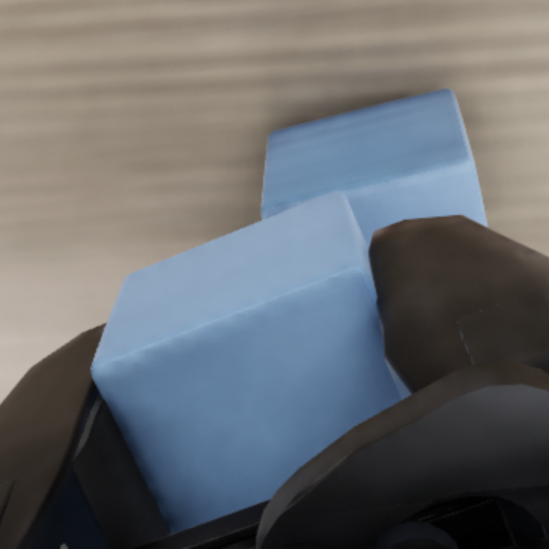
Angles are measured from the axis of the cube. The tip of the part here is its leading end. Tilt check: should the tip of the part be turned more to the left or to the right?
right

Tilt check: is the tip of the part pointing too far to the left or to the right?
left

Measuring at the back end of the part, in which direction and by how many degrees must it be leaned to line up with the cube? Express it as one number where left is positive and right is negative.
+1.5°

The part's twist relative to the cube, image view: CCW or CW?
CCW

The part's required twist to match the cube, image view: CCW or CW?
CW

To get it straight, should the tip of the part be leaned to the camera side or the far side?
Lean it 10.6° to the camera side.

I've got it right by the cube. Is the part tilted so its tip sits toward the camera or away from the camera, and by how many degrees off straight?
Tip away from the camera, 10.6°

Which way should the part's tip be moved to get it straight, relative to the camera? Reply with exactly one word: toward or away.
toward

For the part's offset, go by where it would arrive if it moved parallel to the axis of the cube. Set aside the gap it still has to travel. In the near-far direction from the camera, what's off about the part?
It's too near the camera.

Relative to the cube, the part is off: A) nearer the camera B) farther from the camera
A

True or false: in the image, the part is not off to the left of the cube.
False

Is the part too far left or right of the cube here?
left
